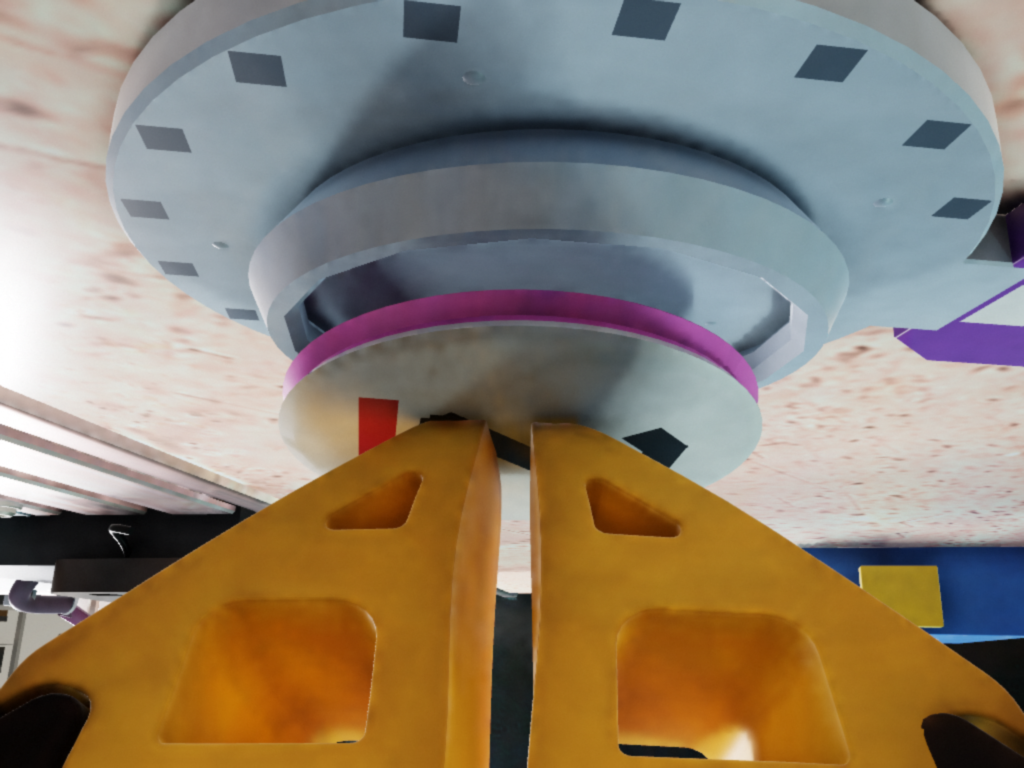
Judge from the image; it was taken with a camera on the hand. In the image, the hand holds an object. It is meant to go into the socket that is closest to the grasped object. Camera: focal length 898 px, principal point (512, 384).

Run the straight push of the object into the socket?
No. Swing the object's rear end 10° to the far side, pivoting on its leading end. Move the object 2 mm right and 2 mm to the near side. Then guide it straight in.
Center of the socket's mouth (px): (544, 350)
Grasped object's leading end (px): (519, 411)
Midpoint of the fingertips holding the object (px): (506, 455)
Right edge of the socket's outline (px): (792, 354)
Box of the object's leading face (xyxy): [283, 284, 756, 491]
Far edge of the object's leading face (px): (521, 491)
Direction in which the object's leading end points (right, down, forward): [0.01, -0.89, 0.45]
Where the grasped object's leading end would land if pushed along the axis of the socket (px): (521, 356)
